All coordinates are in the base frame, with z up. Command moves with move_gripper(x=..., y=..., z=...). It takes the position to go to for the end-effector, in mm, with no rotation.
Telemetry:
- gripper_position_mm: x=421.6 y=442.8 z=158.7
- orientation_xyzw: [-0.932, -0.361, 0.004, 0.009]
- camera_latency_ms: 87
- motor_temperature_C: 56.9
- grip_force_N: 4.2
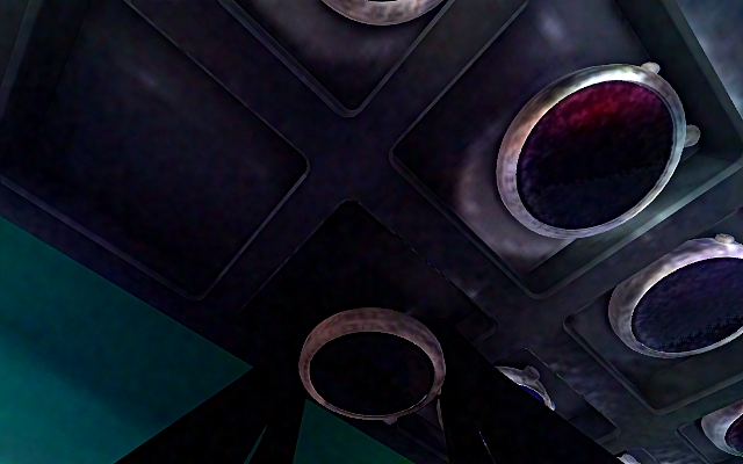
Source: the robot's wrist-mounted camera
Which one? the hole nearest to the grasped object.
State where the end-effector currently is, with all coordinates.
x=421.6 y=442.8 z=158.7
